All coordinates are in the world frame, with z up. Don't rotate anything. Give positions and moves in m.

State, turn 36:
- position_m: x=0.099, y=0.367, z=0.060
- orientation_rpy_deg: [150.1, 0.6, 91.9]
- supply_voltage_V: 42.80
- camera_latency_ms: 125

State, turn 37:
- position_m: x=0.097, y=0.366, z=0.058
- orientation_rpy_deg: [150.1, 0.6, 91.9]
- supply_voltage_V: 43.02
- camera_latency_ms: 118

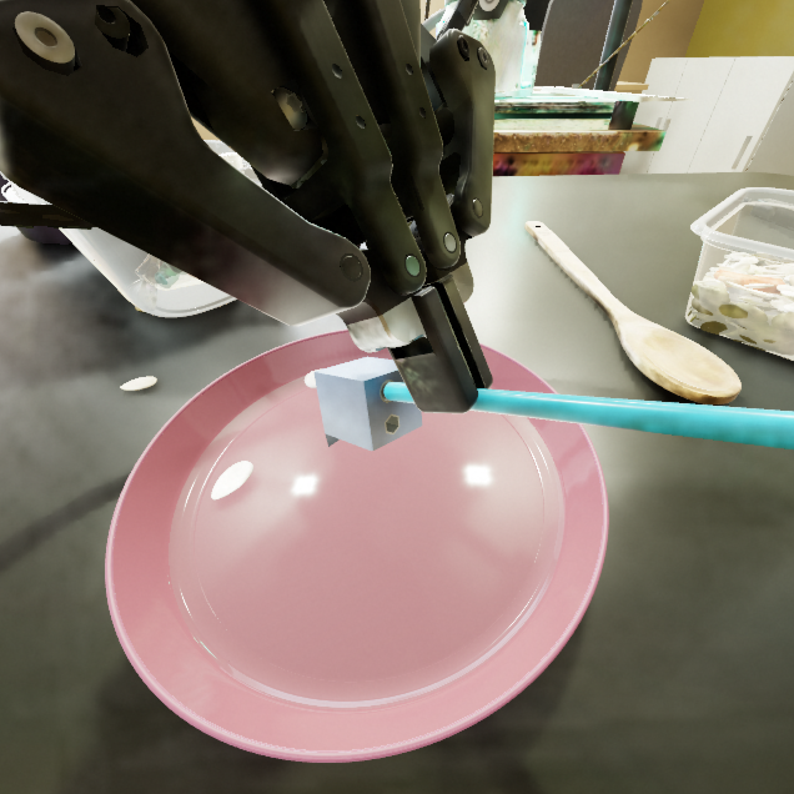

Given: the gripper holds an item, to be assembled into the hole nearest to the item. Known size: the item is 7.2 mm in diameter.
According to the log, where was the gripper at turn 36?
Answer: x=0.099, y=0.367, z=0.060
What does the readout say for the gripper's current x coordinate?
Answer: 0.097 m
